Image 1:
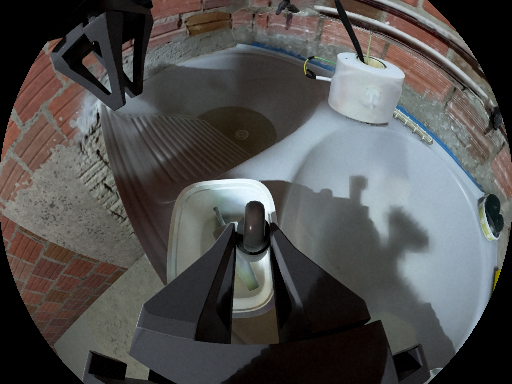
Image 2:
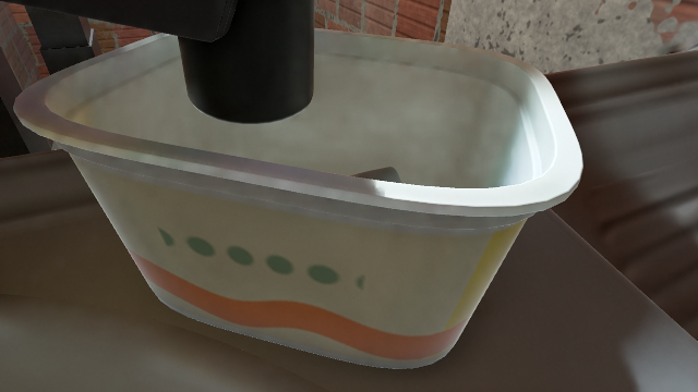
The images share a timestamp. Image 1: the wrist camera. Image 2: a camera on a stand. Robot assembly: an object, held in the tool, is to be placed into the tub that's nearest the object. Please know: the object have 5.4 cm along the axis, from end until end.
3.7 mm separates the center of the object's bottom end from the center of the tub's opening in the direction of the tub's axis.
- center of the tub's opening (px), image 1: (220, 242)
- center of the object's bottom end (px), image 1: (251, 246)
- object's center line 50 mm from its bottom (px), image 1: (254, 217)
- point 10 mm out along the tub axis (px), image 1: (217, 239)
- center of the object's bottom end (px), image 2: (252, 94)
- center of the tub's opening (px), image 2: (316, 75)
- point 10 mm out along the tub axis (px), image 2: (315, 33)
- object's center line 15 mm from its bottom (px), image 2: (246, 13)
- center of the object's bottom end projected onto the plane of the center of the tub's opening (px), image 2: (254, 111)
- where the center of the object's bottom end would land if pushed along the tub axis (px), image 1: (252, 247)

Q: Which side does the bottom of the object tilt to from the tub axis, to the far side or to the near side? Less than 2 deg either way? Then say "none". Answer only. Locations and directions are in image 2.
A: far side

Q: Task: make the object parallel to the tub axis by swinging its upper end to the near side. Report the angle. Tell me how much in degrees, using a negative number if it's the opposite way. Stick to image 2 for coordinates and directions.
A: -5

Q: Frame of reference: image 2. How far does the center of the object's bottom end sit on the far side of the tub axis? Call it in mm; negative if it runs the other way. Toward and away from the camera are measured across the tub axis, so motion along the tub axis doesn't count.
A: -20.3

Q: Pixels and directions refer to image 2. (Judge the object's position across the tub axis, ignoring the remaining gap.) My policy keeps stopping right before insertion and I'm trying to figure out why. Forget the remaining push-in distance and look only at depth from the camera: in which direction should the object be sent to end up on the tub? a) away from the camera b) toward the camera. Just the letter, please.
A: a

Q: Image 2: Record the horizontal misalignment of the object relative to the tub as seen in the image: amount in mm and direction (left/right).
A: 14.0 mm left

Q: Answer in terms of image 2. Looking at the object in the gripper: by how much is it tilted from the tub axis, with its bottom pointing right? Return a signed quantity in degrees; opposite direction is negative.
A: -2

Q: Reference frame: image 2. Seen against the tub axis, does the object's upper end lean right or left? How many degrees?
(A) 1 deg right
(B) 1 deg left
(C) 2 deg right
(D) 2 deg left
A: C

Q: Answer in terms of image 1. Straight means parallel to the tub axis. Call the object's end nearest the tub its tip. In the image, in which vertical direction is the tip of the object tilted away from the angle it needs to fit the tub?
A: Down

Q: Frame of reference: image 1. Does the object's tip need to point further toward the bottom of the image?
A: No

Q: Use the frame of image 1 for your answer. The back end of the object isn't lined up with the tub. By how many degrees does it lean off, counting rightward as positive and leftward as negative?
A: +4°

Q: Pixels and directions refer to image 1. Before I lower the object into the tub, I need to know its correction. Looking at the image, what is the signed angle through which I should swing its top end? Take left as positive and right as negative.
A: 4°
